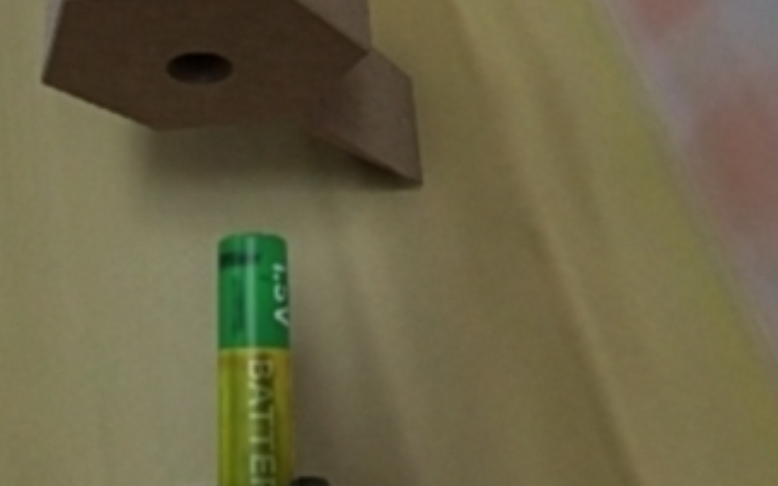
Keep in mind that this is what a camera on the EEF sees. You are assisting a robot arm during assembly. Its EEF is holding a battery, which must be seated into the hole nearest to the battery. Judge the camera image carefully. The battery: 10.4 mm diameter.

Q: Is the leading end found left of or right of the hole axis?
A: right

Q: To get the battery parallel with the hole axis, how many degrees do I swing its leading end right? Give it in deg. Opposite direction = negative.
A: -0.3

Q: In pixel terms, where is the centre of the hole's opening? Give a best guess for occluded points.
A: x=199, y=69

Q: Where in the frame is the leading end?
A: x=252, y=240

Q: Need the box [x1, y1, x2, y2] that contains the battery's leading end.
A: [217, 231, 287, 248]

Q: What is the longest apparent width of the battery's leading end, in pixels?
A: 70

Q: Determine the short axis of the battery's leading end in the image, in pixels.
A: 17

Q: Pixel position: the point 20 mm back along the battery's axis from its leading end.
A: x=254, y=381

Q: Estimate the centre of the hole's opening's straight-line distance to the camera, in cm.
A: 12.1 cm

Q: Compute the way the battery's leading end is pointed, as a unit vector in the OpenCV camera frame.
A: [0.00, -0.94, 0.34]

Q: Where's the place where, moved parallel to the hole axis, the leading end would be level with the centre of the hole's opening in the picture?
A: x=247, y=62

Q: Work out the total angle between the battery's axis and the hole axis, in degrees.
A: 0.7
